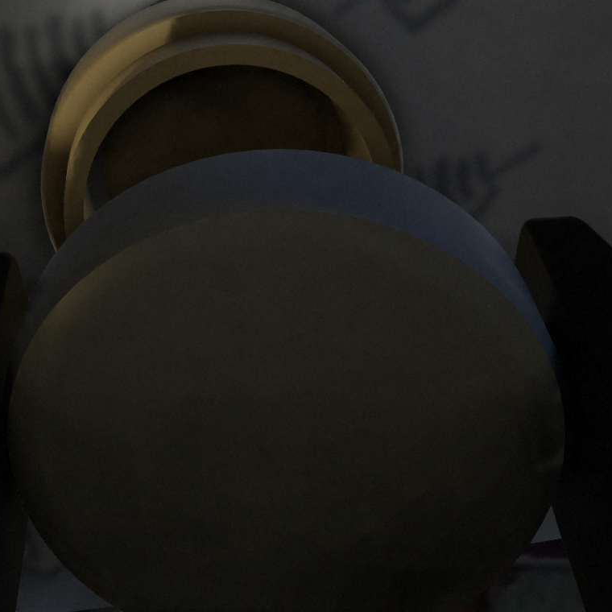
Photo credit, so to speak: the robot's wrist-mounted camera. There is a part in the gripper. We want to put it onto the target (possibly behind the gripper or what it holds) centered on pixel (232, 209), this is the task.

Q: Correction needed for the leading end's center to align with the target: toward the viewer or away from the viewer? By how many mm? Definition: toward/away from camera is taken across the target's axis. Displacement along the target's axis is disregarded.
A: 4 mm toward
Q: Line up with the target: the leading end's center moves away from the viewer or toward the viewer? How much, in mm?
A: 4 mm toward
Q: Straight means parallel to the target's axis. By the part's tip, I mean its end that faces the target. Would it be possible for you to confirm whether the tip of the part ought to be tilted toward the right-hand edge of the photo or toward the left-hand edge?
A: It ought to be tilted toward the left-hand edge.
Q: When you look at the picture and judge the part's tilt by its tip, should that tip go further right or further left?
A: The tip should go further left.
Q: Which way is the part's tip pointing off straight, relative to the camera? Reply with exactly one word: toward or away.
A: toward
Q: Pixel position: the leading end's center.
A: [276, 380]
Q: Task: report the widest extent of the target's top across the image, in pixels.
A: 337
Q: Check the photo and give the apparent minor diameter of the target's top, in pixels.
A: 317
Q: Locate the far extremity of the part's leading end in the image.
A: [343, 571]
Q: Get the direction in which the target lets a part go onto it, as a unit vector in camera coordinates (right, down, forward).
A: [-0.05, -0.23, 0.97]
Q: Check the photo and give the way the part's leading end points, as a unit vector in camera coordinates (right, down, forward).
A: [0.06, -0.38, 0.92]
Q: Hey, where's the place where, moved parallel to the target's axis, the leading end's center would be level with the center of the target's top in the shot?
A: [234, 247]
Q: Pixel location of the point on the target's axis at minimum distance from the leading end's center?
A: [273, 332]
